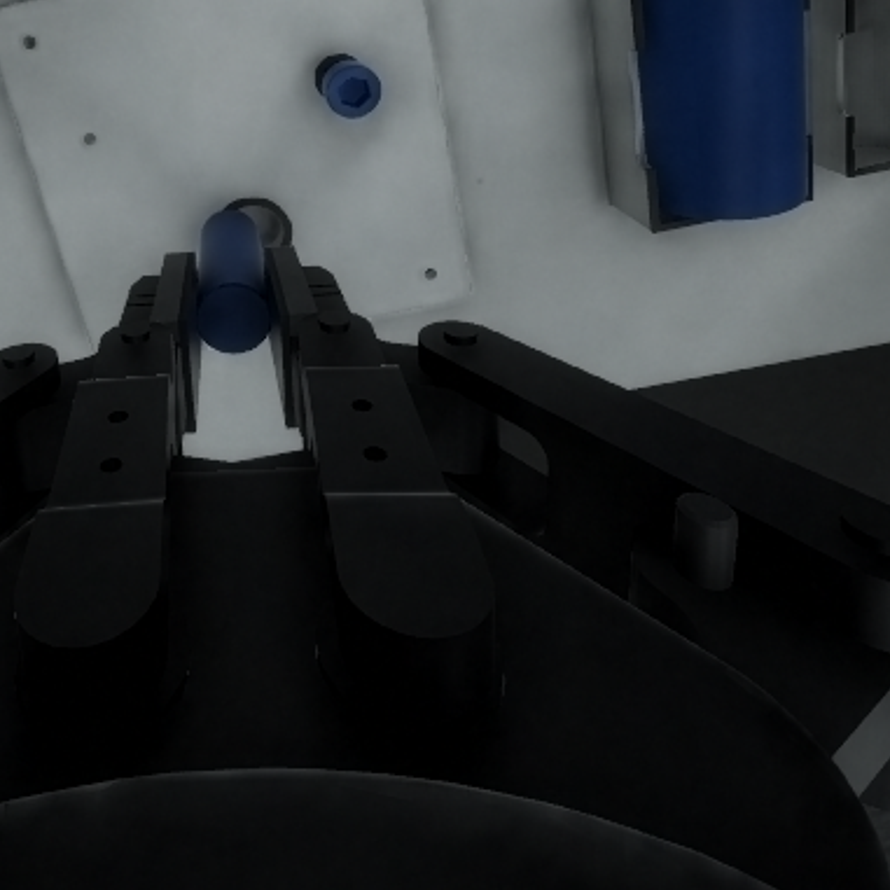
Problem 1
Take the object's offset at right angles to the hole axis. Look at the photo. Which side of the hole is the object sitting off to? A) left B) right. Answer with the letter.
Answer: A
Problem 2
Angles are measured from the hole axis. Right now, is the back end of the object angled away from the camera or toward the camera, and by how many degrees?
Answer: Toward the camera, 4 degrees
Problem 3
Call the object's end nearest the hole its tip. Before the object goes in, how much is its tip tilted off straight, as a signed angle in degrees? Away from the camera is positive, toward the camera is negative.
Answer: +4°
